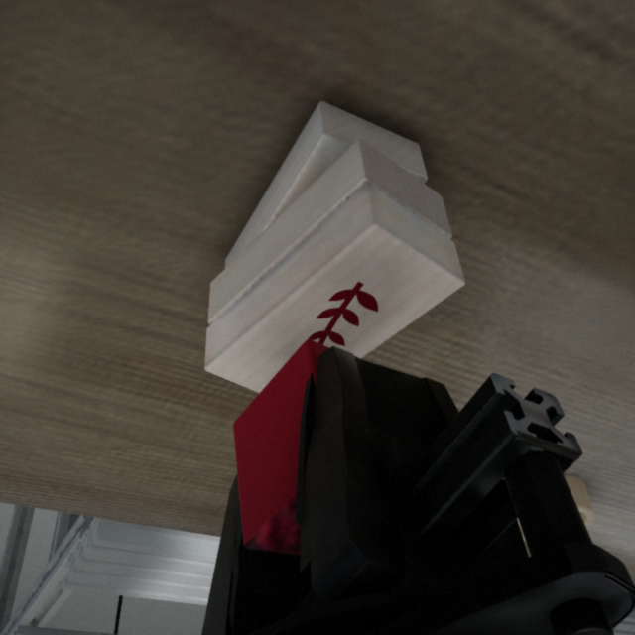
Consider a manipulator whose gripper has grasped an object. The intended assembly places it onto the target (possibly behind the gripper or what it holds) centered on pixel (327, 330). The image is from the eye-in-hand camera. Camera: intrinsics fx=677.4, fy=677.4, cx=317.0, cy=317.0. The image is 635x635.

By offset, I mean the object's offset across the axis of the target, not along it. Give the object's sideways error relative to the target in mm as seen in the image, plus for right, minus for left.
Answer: -2.6 mm

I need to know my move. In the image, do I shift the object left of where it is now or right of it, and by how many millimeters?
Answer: Right of it, 2.6 mm

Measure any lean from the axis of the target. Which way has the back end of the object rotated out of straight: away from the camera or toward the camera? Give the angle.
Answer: Toward the camera, 9°

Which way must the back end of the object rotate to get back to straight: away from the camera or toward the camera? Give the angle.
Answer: Away from the camera, 9°

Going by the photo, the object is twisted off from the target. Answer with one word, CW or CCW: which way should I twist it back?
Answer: CW

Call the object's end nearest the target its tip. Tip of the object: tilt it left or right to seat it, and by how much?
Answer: Right by 6°

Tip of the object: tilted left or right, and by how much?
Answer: Left by 6°

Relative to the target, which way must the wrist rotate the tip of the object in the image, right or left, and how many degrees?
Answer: Right, 6 degrees
